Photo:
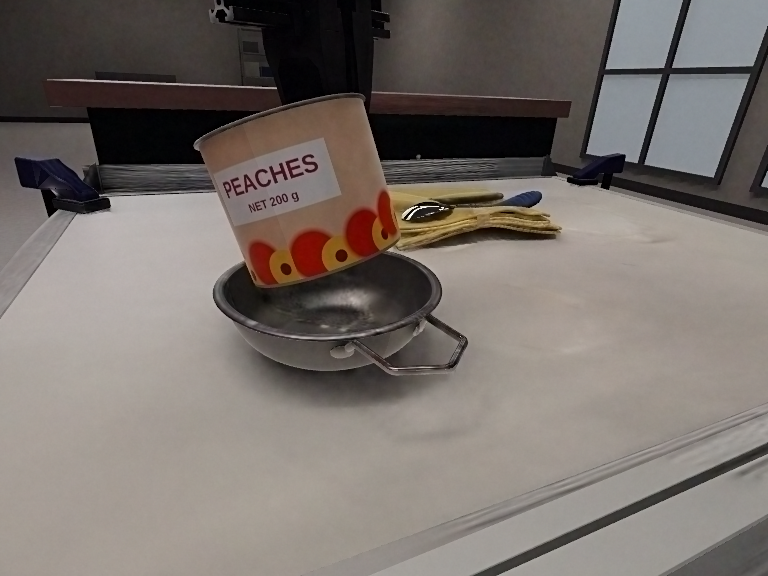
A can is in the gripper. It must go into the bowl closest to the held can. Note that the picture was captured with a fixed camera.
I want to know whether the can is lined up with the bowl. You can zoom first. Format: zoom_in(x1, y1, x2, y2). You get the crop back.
zoom_in(50, 110, 480, 540)
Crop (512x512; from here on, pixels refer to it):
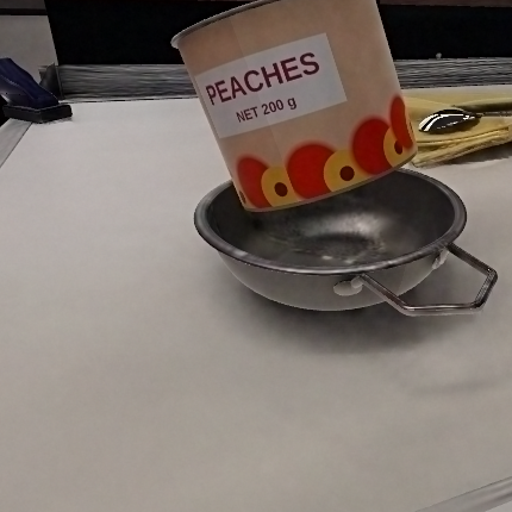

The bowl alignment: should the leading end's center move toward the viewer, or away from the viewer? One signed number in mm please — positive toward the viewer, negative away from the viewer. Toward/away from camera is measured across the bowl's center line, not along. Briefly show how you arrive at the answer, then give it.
Leading end at [331, 175], bowl at [334, 202]
Gap along the axis ≈ 13.3 mm
Pushed straight in, it lands at [332, 210]
Its miss has a component of 7.8 px toward the viewer
Scale that way ≈ 1.12 px/mm
Offset = 7.8 / 1.12 = 7.0 mm
=> -7.0

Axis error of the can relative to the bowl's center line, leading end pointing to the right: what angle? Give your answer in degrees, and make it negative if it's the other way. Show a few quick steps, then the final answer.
Leading end at [331, 175]
50 mm back along its center line: [282, 31]
If it were straight, that would be at [330, 25]
The difference has a component of 49.2 px to the left
At about 3.2 px/mm, that's 49.2 / 3.2 = 15.4 mm
Its back end leans asin(15.4 / 50) = 18° that way, so its leading end points to the right
=> 18

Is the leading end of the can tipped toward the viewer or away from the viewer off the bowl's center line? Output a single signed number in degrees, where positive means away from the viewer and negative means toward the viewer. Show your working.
If it were straight, the can would be seen about 69° from end-on
It's seen about 80° from end-on
Its back end leans 80 - 69 = 11° away from the viewer, so its leading end points toward the viewer
=> -11

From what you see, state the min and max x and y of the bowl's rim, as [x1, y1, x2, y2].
[208, 161, 454, 264]

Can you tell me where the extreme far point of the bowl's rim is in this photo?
[334, 161]

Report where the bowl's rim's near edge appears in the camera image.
[335, 265]

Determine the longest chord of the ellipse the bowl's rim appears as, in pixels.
246 px

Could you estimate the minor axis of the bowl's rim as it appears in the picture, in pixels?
102 px

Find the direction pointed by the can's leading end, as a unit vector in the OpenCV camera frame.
[0.29, 0.92, 0.28]

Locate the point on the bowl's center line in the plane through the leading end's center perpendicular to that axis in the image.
[334, 169]
